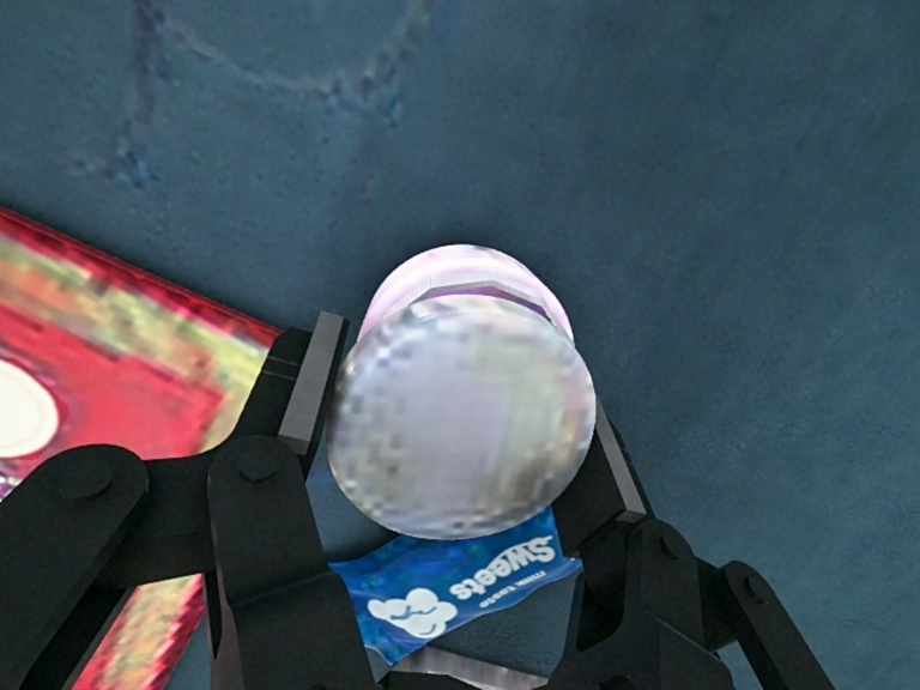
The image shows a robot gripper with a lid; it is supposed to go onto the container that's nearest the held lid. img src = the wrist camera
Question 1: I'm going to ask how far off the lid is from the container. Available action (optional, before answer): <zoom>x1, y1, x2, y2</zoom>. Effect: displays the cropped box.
<zoom>220, 170, 610, 560</zoom>
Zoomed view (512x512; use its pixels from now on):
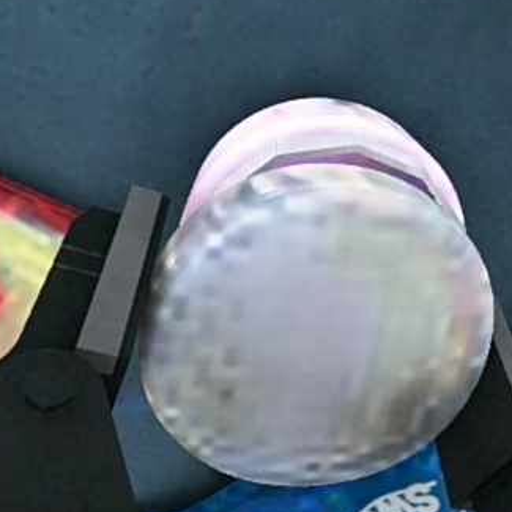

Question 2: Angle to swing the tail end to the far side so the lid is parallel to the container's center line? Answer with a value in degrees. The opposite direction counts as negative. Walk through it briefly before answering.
Leading end at [315, 322]
10 mm back along its center line: [324, 356]
If it were straight, that would be at [320, 357]
The difference has a component of 0.3 px to the near side
At about 4.93 px/mm, that's 0.3 / 4.93 = 0.1 mm
Its tail end leans asin(0.1 / 10) = 1° that way, so its leading end points to the far side
Answer: 1

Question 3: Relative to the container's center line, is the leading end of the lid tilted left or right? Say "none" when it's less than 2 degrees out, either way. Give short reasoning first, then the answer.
Leading end at [315, 322]
10 mm back along its center line: [324, 356]
If it were straight, that would be at [320, 357]
The difference has a component of 4.3 px right
At about 6.09 px/mm, that's 4.3 / 6.09 = 0.7 mm
Its tail end leans asin(0.7 / 10) = 4° that way, so its leading end points left
Answer: Left

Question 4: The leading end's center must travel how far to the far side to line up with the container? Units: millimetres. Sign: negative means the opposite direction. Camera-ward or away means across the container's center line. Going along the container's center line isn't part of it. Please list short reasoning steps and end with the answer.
Leading end at [315, 322], container at [332, 280]
Gap along the axis ≈ 9.4 mm
Pushed straight on, it lands at [310, 295]
Its miss has a component of 10.7 px to the far side
Scale that way ≈ 4.44 px/mm
Offset = 10.7 / 4.44 = 2.4 mm
Answer: -2.4

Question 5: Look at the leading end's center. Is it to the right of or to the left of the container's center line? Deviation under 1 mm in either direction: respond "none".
Left

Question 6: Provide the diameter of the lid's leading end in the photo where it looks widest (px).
336

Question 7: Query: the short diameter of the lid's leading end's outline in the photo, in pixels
284

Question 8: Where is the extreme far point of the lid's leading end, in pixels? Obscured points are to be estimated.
[339, 446]

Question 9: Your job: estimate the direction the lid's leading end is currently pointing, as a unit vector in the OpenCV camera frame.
[-0.15, -0.40, 0.90]
